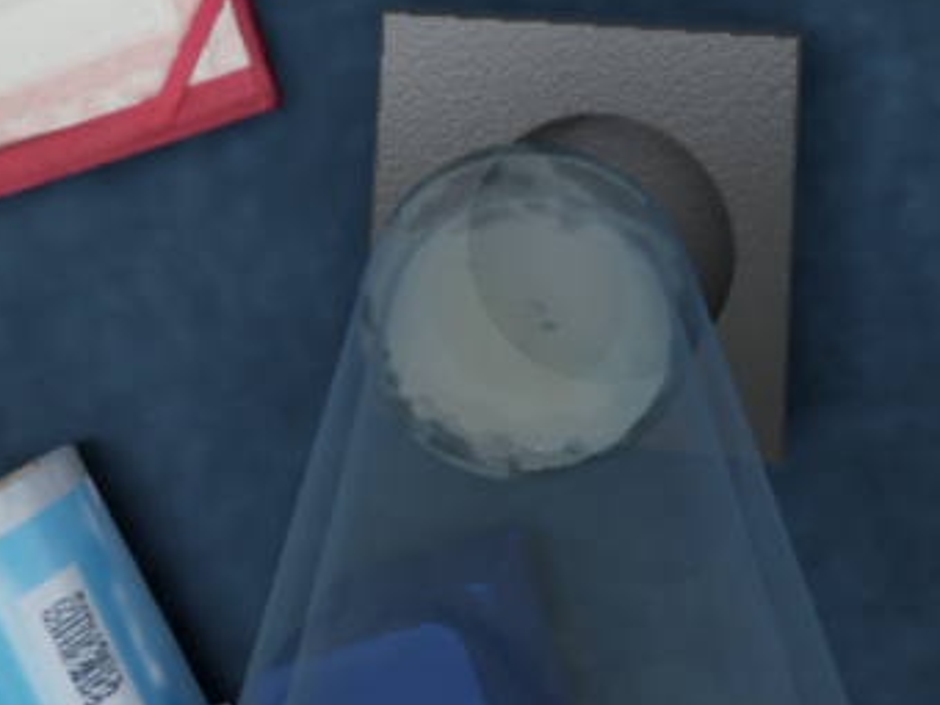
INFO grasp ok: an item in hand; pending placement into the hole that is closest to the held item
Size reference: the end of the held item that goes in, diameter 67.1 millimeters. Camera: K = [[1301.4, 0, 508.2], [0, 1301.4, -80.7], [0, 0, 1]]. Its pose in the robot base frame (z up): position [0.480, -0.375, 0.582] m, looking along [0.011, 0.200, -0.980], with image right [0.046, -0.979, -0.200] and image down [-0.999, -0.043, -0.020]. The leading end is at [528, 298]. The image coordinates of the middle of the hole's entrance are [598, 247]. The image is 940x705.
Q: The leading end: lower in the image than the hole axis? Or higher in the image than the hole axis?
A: higher
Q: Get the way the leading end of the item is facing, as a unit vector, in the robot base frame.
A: [0.13, 0.21, -0.97]
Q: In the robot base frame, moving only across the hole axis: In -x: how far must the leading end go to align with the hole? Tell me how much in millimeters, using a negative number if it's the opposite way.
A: 6.2
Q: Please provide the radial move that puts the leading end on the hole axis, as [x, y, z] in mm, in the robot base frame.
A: [-6.2, -4.7, 0.0]
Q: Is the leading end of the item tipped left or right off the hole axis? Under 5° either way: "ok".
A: left
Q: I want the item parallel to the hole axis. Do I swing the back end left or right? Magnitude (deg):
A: left, 12°
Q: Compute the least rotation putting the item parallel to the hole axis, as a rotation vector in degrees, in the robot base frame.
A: [-12, 7, 0]
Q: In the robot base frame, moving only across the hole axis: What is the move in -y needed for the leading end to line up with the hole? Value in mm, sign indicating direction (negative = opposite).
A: 4.7
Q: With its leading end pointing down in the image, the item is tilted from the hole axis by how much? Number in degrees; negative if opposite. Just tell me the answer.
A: -8
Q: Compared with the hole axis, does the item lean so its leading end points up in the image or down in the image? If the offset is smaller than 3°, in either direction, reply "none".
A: up
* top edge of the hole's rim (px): [598, 112]
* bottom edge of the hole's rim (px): [598, 383]
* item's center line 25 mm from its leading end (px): [530, 353]
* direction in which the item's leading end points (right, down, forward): [0.00, -0.12, 0.99]
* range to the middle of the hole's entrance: 34.9 cm
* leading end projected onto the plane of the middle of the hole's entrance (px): [581, 222]
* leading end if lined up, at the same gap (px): [549, 331]
